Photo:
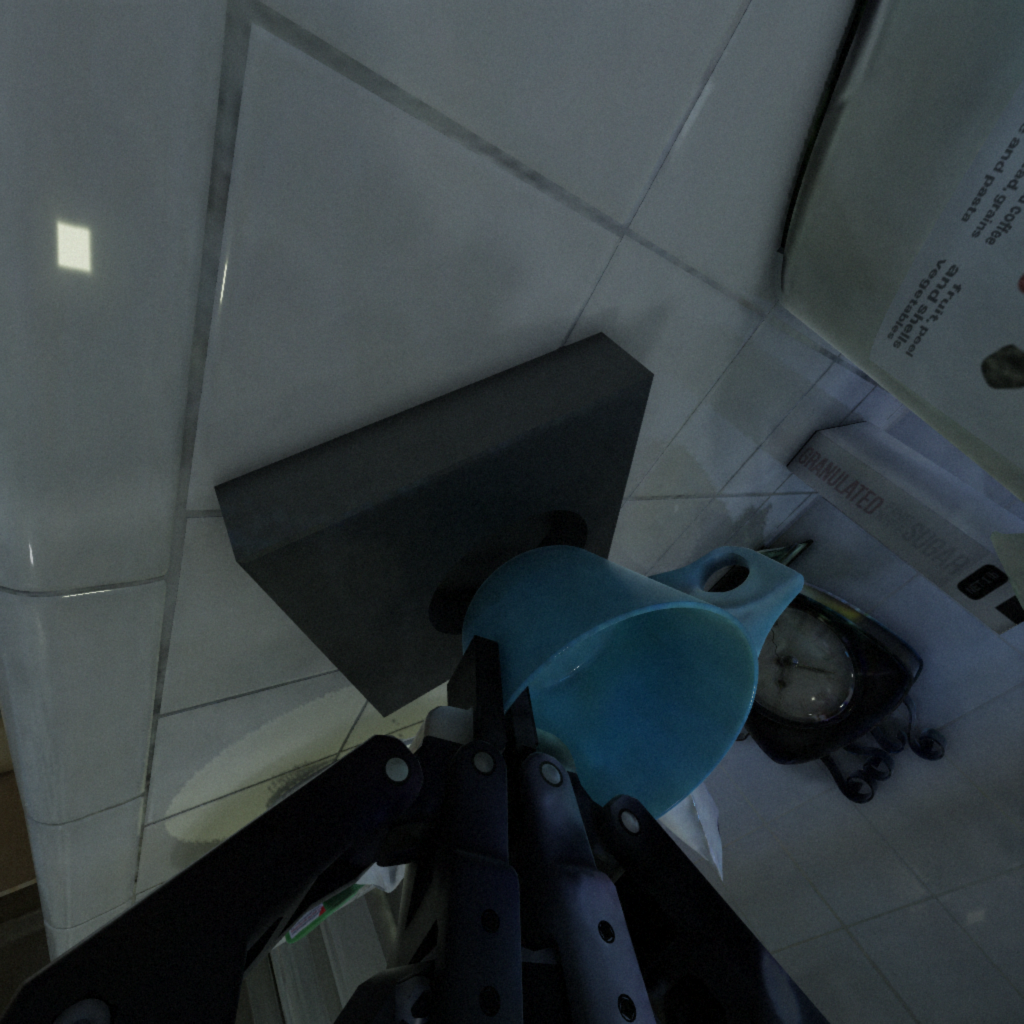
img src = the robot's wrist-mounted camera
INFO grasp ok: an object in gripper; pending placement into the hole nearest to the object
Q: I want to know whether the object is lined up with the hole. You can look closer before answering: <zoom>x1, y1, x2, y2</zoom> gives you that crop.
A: <zoom>360, 440, 710, 790</zoom>
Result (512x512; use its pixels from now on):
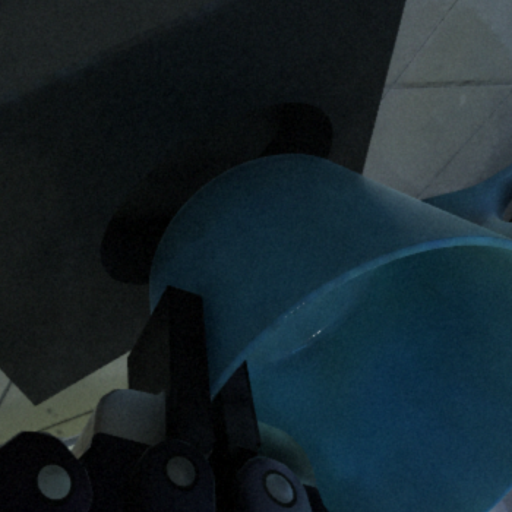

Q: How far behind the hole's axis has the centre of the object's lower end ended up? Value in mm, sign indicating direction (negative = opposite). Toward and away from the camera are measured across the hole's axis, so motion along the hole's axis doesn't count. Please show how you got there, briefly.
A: Leading end at (262, 257), hole at (223, 200)
Gap along the axis ≈ 19.5 mm
Pushed straight in, it lands at (227, 204)
Its miss has a component of 6.1 px away from the viewer
Scale that way ≈ 1.45 px/mm
Offset = 6.1 / 1.45 = 4.2 mm
Answer: 4.2

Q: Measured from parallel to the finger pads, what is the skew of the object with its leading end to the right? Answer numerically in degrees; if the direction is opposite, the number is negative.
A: -14

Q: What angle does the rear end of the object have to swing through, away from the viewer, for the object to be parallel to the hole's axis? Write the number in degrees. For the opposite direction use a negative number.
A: 26
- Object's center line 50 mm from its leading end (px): (354, 387)
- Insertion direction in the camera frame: [-0.51, -0.68, 0.52]
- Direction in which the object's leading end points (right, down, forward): [-0.36, -0.40, 0.84]
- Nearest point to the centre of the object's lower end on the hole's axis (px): (259, 253)
